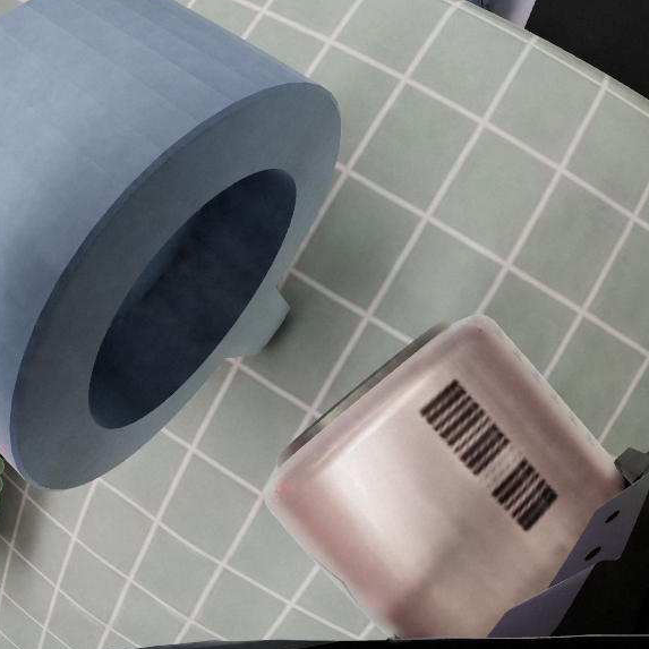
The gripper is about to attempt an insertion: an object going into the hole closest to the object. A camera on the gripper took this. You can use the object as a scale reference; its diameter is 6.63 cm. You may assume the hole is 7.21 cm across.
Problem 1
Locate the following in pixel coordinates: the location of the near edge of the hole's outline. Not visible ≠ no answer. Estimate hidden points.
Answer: (145, 267)
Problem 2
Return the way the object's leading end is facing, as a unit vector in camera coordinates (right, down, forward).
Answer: [-0.65, -0.75, 0.15]
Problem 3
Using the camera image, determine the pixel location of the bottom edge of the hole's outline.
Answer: (115, 428)
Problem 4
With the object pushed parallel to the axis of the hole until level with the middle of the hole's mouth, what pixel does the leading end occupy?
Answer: (220, 287)
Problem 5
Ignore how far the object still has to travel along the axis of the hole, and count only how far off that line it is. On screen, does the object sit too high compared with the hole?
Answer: Yes
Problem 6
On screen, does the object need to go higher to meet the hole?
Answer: No
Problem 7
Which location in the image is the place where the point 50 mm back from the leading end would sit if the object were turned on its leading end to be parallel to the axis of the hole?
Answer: (532, 503)
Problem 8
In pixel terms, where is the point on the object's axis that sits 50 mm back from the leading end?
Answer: (500, 547)
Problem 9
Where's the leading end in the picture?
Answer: (360, 390)
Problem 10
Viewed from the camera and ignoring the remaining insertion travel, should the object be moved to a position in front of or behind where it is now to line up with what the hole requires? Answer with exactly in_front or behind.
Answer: in_front
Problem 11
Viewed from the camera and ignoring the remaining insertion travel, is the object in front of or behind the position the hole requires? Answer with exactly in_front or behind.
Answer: behind
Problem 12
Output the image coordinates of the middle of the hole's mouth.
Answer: (201, 305)
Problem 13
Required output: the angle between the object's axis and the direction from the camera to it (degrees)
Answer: 87.5°
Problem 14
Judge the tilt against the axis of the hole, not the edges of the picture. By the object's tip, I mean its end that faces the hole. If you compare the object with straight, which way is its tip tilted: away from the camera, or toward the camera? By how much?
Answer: Away from the camera, 3.9 degrees
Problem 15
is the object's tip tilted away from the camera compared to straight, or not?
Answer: yes
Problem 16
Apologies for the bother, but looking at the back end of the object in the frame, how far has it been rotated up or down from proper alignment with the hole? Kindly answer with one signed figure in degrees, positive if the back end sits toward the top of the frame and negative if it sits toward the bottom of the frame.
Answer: -15.2°
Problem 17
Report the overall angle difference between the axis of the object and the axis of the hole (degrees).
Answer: 15.7°
